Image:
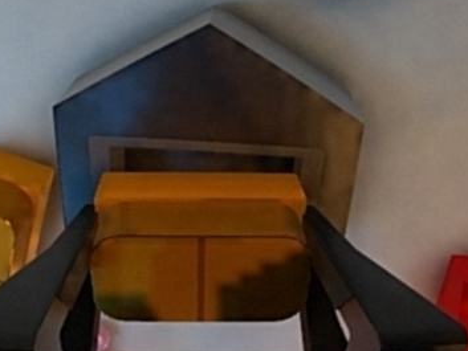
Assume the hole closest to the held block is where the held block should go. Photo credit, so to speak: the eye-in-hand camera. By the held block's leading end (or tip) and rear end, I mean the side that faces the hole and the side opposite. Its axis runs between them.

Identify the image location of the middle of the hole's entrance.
(203, 193)

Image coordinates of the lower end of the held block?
(199, 215)

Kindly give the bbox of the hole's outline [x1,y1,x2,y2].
[108, 146, 302, 239]

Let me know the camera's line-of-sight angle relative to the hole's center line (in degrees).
30°

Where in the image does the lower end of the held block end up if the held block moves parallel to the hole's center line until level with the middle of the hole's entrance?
(201, 203)

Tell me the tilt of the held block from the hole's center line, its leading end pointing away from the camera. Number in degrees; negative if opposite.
5

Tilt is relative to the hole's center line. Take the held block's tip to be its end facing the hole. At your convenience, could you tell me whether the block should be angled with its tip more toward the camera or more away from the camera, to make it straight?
Toward

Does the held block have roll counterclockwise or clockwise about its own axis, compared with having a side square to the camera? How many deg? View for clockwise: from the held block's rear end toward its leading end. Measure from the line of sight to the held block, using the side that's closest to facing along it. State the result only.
Clockwise, 2°

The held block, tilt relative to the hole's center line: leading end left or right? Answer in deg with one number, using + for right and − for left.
-5

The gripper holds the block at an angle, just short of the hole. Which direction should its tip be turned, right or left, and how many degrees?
Right, 5 degrees

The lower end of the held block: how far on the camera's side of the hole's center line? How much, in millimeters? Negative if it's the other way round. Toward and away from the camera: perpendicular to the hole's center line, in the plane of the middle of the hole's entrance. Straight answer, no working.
-4.0

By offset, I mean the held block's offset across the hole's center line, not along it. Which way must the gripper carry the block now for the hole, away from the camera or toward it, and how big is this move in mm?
Toward the camera, 4.0 mm.

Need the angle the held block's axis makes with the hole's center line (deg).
7°
